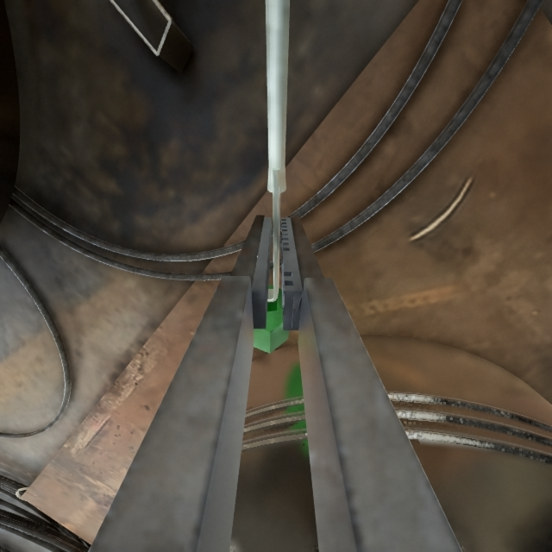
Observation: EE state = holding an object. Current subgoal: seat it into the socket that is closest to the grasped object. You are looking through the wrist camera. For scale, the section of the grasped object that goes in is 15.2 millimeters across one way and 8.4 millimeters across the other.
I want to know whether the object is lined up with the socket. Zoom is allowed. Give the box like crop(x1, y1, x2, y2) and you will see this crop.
crop(220, 260, 320, 360)
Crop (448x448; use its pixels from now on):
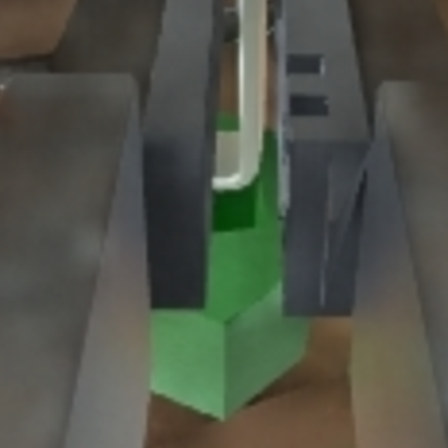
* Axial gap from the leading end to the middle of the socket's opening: 17.3 mm
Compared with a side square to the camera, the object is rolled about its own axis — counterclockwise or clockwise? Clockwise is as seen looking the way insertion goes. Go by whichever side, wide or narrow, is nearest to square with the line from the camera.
Clockwise
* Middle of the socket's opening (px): (208, 204)
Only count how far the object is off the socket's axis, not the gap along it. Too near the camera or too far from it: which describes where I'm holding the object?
Too near the camera.
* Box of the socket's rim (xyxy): [150, 170, 268, 240]
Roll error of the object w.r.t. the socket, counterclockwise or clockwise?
Clockwise
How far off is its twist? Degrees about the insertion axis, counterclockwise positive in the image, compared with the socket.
-15
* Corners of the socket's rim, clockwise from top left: (150, 183), (258, 170), (268, 226), (156, 240)
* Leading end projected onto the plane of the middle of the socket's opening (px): (204, 224)
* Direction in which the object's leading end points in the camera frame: [0.00, 0.68, 0.73]
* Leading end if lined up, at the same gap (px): (207, 143)
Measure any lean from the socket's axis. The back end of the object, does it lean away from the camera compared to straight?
Yes
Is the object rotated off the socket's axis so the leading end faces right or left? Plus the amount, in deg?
1° right
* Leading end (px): (202, 163)
